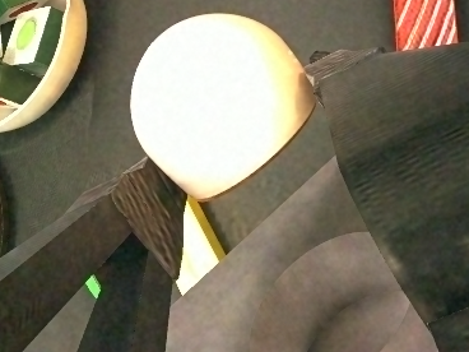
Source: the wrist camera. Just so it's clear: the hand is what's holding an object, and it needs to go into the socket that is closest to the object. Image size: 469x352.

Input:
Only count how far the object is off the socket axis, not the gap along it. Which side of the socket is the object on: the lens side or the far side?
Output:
the far side
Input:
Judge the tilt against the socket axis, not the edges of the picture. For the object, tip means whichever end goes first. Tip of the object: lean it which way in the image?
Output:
Left
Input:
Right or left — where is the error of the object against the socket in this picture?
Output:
Right
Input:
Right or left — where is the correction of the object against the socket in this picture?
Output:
Left
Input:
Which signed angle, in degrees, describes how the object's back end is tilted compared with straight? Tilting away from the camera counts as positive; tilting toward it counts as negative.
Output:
+2°
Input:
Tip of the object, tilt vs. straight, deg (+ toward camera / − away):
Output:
2°
